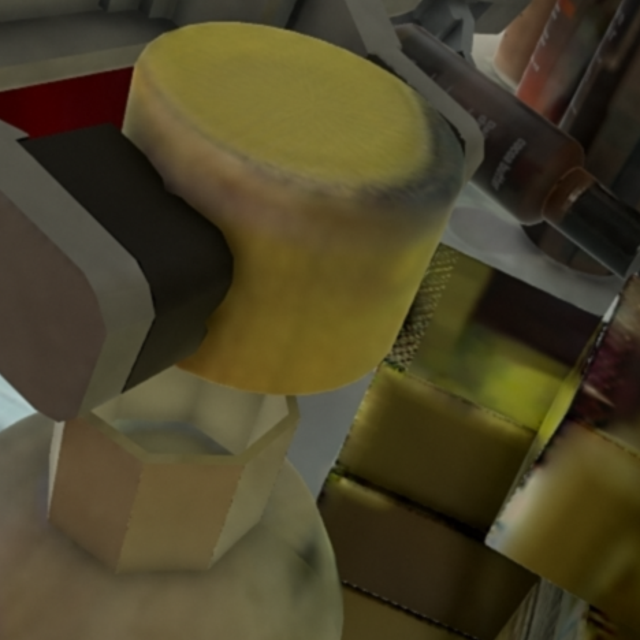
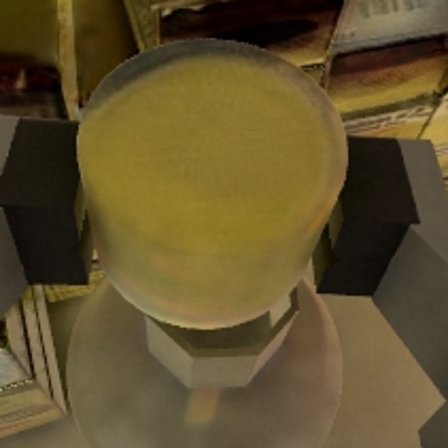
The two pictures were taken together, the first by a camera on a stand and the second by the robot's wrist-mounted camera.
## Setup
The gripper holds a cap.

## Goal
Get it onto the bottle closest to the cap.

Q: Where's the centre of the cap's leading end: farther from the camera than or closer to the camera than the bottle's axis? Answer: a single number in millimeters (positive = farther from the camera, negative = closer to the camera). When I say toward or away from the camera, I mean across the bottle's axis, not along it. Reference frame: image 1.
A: 2
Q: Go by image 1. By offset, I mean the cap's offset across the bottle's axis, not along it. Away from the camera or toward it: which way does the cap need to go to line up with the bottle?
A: toward
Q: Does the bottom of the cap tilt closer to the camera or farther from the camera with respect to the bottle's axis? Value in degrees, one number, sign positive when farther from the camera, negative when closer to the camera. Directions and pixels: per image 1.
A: 0
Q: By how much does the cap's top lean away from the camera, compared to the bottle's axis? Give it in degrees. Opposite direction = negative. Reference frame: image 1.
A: 0
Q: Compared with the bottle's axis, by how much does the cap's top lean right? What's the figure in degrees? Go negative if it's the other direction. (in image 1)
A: 0
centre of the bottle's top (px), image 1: (187,378)
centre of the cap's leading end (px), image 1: (254,292)
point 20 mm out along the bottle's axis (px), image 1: (222,251)
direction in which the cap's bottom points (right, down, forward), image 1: [-0.40, 0.71, 0.58]
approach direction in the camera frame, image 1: [-0.39, 0.72, 0.58]
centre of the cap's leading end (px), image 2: (204,227)
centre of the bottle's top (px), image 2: (221,282)
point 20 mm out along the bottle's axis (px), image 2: (231,229)
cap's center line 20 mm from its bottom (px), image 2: (212,153)
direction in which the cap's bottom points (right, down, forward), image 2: [-0.08, 0.53, 0.84]
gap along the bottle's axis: 15 mm
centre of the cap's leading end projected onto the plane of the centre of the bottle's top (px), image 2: (200,266)
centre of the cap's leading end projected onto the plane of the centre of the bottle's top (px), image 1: (227,380)
